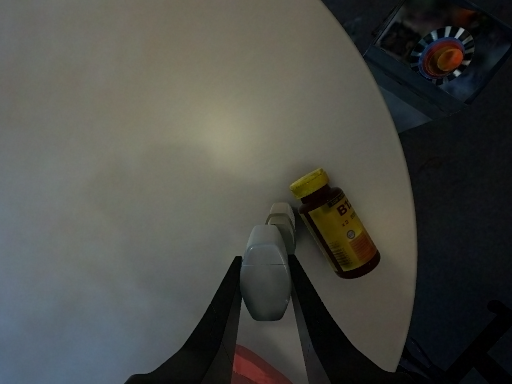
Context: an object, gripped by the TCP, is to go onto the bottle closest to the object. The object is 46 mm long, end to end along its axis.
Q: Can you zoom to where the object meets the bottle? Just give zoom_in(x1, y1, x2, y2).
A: zoom_in(210, 200, 330, 320)
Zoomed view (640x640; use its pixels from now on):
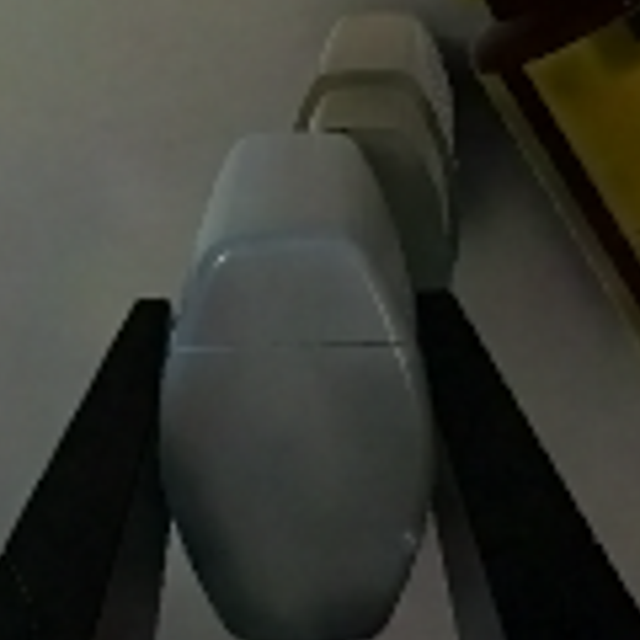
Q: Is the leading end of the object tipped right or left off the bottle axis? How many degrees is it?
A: Left, 4 deg
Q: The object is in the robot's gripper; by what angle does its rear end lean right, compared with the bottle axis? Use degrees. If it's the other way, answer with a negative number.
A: +4
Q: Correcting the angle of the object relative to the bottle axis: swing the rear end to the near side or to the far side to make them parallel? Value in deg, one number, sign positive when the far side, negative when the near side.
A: +1
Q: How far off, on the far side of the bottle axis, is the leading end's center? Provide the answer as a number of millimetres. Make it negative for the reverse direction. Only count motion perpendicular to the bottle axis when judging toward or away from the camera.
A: +3.9
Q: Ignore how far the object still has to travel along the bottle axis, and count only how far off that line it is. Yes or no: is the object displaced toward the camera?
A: No
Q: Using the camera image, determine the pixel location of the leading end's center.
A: (300, 291)
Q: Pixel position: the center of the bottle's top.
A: (364, 266)
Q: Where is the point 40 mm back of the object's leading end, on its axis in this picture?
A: (297, 424)
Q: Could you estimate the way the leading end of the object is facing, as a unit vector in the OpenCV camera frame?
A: [0.05, -0.10, 0.99]
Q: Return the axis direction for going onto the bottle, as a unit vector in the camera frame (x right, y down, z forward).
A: [0.13, -0.10, 0.99]
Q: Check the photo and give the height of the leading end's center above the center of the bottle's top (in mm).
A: 4.6 mm
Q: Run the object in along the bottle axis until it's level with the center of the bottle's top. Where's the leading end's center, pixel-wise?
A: (303, 280)
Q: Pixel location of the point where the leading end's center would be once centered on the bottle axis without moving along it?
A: (362, 277)
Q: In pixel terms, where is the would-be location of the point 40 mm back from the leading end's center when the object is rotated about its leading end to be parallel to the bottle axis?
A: (268, 425)
